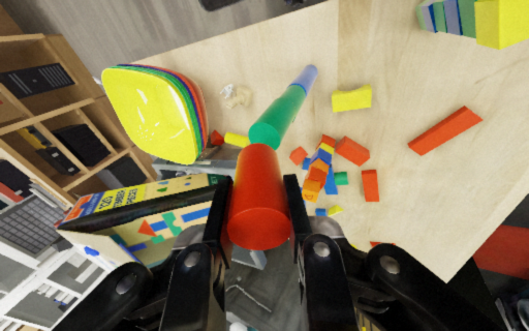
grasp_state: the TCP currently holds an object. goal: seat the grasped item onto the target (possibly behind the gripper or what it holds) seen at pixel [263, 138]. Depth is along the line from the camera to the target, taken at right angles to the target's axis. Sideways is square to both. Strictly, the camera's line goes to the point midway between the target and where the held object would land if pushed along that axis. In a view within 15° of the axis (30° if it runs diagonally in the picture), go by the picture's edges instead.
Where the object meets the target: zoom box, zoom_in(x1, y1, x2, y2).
zoom_in(150, 90, 300, 240)
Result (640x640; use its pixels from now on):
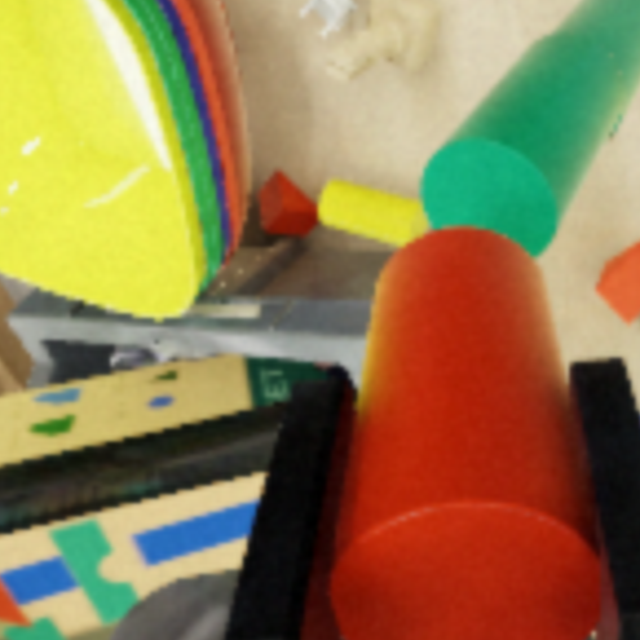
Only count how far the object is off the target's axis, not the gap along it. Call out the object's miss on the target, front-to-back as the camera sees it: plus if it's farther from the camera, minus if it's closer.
-3.2 mm
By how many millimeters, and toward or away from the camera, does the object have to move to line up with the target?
3.2 mm away from the camera.
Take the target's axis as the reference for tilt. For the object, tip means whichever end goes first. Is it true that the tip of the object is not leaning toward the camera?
Yes
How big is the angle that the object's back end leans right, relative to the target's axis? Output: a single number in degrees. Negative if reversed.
16
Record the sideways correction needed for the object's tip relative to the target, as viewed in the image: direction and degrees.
Right, 16°
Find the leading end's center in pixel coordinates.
(462, 303)
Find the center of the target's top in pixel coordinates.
(486, 208)
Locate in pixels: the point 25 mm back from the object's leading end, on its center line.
(464, 396)
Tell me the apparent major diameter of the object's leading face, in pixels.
174 px
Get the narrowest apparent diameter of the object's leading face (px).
147 px
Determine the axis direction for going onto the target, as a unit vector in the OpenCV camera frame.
[0.35, -0.61, 0.71]
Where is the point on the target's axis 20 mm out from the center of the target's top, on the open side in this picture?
(447, 264)
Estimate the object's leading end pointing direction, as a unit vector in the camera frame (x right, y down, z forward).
[-0.04, -0.55, 0.84]
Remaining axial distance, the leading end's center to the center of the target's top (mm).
29.5 mm
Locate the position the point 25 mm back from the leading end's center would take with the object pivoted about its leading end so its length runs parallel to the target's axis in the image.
(398, 405)
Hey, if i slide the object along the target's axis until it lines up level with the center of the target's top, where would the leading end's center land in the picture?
(517, 214)
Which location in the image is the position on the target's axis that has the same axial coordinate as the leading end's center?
(426, 295)
